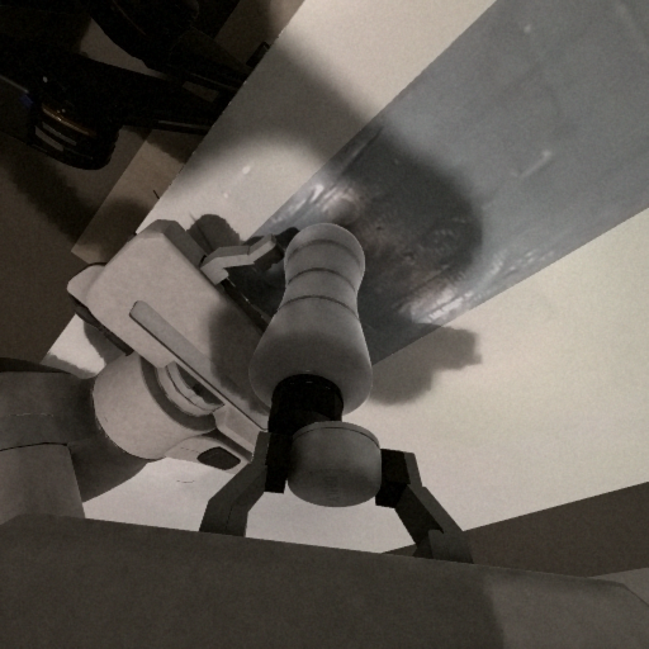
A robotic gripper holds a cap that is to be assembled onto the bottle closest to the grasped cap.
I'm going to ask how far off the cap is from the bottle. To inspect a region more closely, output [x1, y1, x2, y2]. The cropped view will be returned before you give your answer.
[240, 300, 490, 550]
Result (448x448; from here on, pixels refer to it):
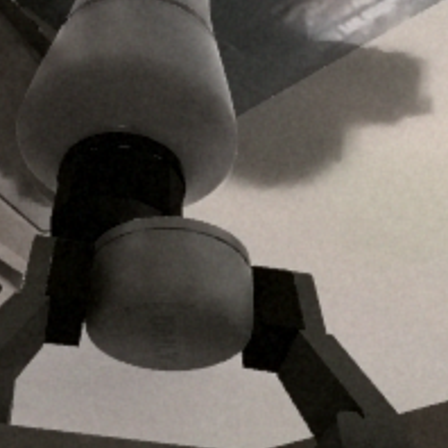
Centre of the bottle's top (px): x=115, y=235
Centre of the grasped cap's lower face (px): x=169, y=262
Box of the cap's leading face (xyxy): [89, 214, 250, 302]
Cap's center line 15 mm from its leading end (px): x=168, y=322
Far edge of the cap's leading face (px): x=163, y=302
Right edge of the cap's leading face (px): x=249, y=268
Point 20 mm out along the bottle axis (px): x=106, y=310
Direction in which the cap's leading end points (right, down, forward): [0.04, -0.64, 0.77]
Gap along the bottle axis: 0.6 cm
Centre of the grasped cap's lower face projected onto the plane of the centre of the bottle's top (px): x=170, y=241
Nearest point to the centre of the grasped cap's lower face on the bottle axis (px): x=113, y=256
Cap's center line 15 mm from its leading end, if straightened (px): x=167, y=321

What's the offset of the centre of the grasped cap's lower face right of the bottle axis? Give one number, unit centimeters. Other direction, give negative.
1.4

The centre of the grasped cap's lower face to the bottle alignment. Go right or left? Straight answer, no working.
Left

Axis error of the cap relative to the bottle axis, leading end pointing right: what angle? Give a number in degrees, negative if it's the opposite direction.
-1.0

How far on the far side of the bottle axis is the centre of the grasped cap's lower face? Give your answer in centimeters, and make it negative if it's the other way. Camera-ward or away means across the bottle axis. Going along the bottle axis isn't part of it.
0.1

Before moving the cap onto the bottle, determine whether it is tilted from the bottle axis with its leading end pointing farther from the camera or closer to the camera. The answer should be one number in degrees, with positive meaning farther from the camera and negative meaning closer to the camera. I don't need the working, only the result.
-1.7

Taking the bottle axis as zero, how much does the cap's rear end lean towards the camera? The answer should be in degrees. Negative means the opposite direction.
-1.7
